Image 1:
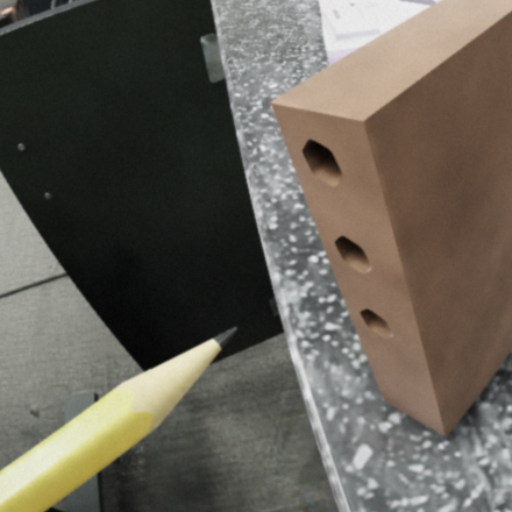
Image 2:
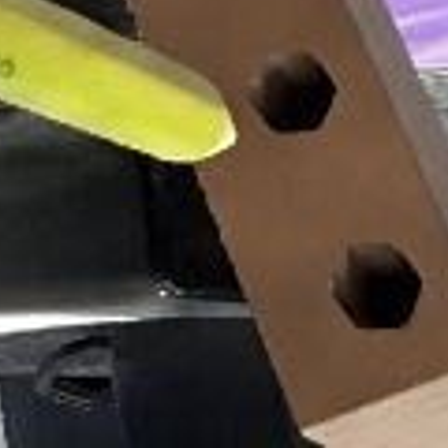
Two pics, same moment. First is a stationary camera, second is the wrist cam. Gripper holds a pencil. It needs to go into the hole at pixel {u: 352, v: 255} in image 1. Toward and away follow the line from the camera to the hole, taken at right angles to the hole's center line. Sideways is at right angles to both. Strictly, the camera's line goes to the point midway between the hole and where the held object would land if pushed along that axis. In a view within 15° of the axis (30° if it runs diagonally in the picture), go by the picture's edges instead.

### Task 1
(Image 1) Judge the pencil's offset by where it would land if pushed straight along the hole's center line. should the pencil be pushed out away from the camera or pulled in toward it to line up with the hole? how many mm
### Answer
pushed out away from the camera, 8.0 mm
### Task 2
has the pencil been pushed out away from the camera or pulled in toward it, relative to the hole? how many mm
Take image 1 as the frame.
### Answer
pulled in toward the camera, 8.0 mm
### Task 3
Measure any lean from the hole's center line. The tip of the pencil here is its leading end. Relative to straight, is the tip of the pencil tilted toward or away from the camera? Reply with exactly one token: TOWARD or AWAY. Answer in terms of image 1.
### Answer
AWAY
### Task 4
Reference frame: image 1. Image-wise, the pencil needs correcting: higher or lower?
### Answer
Lower
